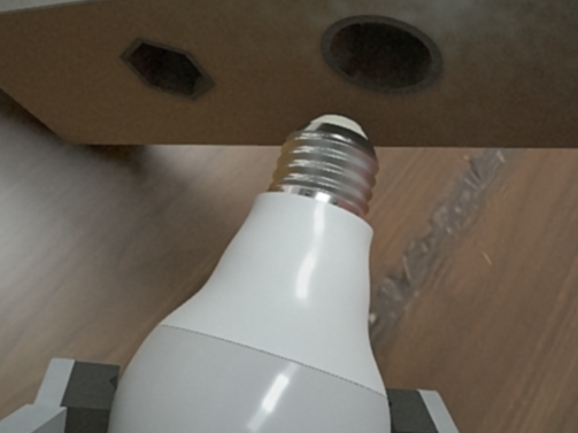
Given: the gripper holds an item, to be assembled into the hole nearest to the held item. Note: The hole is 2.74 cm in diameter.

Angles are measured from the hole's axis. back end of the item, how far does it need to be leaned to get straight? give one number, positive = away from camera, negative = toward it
-6°
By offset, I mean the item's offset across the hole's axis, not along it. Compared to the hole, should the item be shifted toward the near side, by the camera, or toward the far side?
Toward the near side, 7 mm.
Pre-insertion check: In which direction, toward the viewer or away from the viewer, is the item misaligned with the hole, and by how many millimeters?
Away from the viewer, 7 mm
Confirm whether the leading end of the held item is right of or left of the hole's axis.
Left
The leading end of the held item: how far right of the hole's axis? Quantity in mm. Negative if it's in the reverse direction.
-5
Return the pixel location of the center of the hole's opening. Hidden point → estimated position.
(380, 57)
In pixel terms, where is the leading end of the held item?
(342, 118)
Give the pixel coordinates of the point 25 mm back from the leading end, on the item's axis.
(316, 207)
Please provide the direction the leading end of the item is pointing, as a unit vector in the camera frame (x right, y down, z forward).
[0.28, -0.87, 0.39]
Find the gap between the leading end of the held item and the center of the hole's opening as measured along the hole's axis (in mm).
17
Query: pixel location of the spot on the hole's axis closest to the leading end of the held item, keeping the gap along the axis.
(366, 110)
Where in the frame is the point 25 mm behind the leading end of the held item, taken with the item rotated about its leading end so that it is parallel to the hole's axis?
(317, 204)
